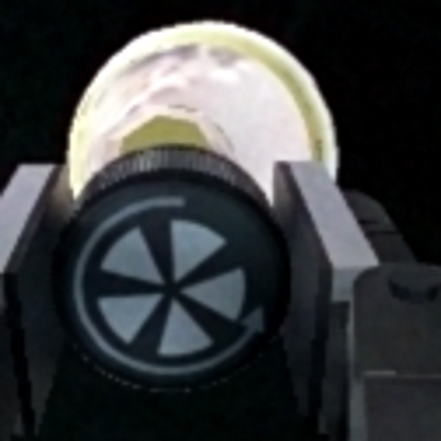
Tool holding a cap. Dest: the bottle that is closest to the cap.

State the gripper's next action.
Tilt the cap's rear end 9° left and 9° toward the top of the picture, pivoting on its leading end. Shift the cap 5.7 mm left and 8.6 mm toward the top of the picture. Then guide it straight on.
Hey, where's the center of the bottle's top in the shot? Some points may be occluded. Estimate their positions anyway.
(159,176)
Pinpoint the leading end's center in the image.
(171,247)
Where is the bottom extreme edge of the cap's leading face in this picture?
(170,343)
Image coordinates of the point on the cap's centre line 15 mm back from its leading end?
(171,287)
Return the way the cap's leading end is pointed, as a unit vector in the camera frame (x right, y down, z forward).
[0.06, -0.18, 0.98]
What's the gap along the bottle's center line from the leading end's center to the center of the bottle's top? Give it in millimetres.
Can't tell exactly when looking along the axis: roughly 17 to 31 mm. A look from the side would help.
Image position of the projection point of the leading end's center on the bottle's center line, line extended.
(133,188)
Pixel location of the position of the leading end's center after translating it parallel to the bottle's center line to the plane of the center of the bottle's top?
(191,226)
